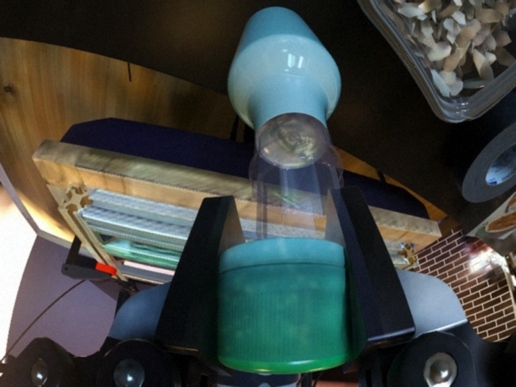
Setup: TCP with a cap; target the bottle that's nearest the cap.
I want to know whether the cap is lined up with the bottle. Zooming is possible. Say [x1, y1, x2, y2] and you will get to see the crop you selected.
[150, 157, 380, 387]
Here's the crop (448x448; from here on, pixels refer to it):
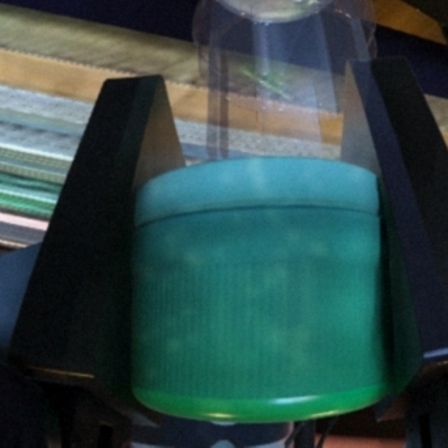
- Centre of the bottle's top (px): (297, 159)
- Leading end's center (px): (259, 202)
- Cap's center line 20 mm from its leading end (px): (263, 397)
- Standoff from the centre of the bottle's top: 5.5 mm
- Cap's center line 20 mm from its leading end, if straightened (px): (262, 399)
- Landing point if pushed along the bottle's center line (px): (258, 155)
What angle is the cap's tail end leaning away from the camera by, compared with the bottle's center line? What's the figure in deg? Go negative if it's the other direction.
4.2
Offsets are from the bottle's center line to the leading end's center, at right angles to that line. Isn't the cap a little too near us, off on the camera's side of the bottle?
Yes
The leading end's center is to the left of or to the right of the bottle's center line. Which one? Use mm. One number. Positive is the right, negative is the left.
-4.3
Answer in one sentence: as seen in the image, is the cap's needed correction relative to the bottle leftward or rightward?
Its needed correction is rightward.
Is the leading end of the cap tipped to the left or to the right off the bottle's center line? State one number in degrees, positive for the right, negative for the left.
0.0
